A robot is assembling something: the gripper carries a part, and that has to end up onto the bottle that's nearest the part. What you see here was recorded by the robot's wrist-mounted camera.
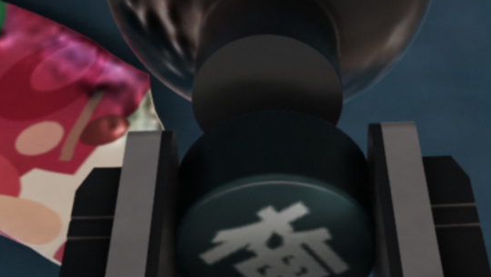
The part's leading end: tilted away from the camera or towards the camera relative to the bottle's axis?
towards
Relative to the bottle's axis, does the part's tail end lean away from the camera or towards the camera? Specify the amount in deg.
6.1° away
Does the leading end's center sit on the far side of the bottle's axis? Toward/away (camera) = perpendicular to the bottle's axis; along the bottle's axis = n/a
yes
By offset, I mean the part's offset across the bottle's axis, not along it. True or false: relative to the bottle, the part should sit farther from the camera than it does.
False
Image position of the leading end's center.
x=274, y=184
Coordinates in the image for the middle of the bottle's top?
x=267, y=100
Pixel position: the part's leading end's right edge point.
x=371, y=184
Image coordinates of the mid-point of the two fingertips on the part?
x=273, y=201
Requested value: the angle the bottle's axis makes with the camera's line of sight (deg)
32.4
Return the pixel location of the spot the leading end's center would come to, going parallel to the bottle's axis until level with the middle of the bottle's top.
x=274, y=139
